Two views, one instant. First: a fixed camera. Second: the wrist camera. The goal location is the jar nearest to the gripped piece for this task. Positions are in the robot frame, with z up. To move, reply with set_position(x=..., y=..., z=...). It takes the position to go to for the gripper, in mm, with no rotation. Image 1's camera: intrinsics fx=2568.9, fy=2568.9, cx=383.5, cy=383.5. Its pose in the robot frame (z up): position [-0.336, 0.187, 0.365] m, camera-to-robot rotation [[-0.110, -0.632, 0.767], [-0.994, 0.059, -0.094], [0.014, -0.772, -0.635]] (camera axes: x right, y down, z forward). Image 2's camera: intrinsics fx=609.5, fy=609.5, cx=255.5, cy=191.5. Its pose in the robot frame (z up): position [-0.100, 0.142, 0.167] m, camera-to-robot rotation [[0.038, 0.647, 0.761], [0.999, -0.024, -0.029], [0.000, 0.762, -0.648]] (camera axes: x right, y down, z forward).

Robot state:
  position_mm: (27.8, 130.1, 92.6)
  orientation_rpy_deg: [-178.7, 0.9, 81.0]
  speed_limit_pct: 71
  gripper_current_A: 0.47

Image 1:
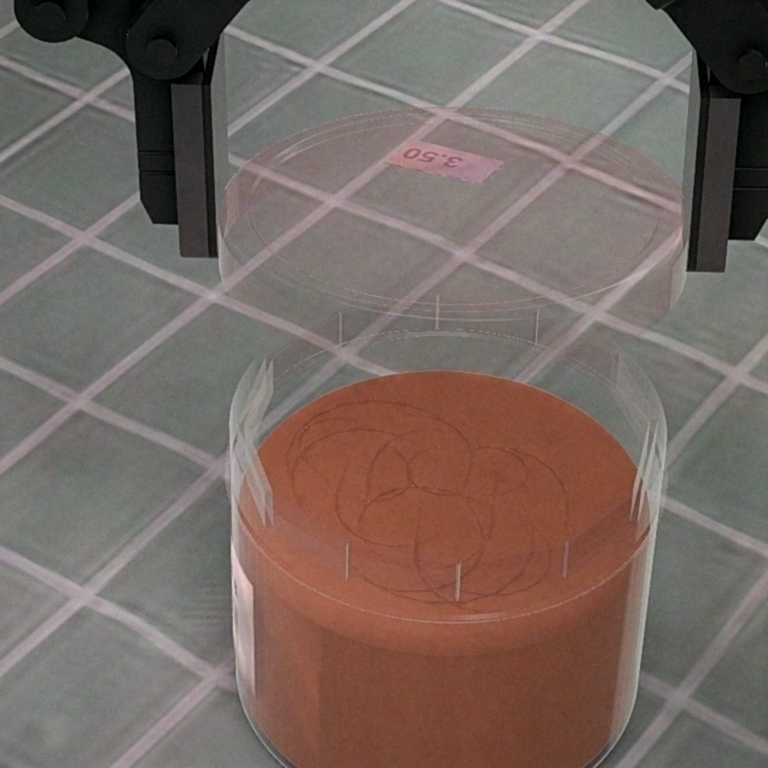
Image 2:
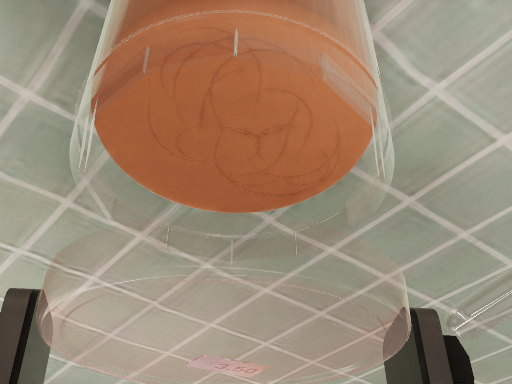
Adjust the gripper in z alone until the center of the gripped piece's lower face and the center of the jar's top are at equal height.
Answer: set_position(x=27.8, y=130.1, z=66.3)
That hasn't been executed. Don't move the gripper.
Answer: set_position(x=27.8, y=130.1, z=92.6)
